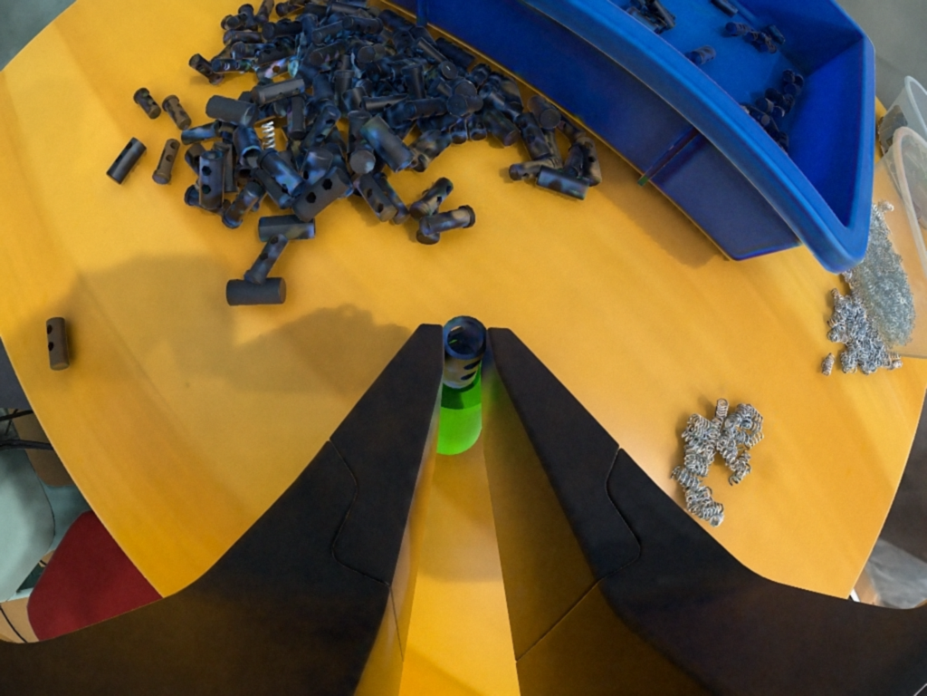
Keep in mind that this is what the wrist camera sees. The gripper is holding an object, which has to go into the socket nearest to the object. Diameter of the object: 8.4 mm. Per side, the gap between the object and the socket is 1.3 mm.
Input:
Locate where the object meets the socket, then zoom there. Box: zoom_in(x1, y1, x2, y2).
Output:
zoom_in(380, 310, 530, 460)
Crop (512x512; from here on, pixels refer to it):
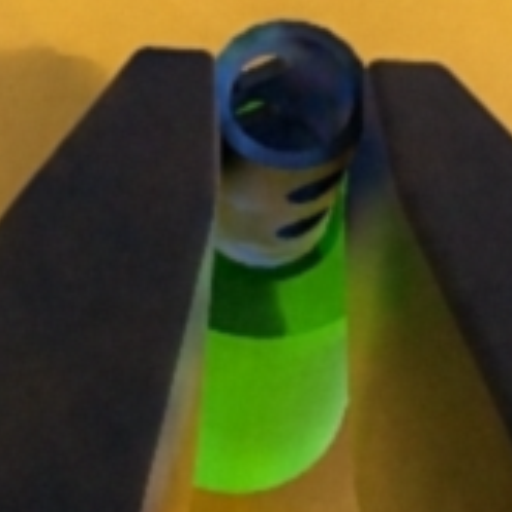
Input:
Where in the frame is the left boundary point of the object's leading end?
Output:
[195, 193]
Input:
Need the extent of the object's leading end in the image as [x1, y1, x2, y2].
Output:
[195, 141, 328, 268]
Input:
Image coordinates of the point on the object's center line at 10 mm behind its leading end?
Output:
[276, 148]
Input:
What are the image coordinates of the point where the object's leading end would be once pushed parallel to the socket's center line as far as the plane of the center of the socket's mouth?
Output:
[258, 231]
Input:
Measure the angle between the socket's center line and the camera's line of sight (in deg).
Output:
27.9
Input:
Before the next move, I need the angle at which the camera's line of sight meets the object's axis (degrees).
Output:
19.0
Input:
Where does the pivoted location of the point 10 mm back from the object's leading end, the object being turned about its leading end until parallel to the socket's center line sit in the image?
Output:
[274, 122]
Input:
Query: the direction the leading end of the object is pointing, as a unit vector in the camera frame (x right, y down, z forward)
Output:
[-0.09, 0.36, 0.93]
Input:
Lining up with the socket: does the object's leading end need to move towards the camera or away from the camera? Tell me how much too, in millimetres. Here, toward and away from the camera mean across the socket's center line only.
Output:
1.9 mm away
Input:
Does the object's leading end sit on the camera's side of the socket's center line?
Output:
Yes
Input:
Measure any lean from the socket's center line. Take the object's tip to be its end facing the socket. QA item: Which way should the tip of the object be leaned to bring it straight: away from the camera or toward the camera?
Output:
The tip should be leaned 9.0° toward the camera.
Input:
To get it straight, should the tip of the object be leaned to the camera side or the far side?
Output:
Lean it 9.0° to the camera side.
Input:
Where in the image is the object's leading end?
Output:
[262, 204]
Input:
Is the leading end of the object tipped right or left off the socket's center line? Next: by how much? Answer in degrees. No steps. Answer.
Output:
1.9° left
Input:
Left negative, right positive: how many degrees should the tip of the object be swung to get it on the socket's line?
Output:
1.9°
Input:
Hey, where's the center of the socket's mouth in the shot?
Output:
[260, 206]
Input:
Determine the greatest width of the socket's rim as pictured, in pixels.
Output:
169
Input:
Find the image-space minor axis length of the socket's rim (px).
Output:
148
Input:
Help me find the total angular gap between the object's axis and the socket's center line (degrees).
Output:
9.2
